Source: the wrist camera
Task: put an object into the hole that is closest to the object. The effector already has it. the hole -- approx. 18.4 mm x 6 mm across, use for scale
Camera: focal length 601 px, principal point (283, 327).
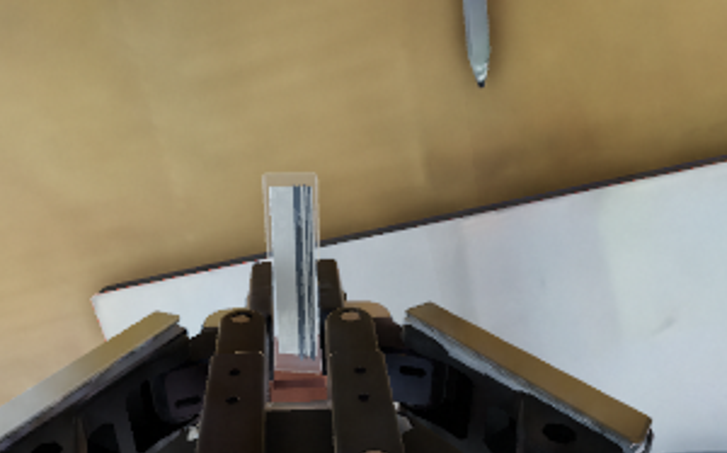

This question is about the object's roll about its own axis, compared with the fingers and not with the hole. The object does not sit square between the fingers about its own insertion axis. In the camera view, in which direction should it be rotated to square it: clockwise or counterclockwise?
Counterclockwise
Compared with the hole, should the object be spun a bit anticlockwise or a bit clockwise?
anticlockwise
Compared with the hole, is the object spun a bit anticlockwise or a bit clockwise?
clockwise
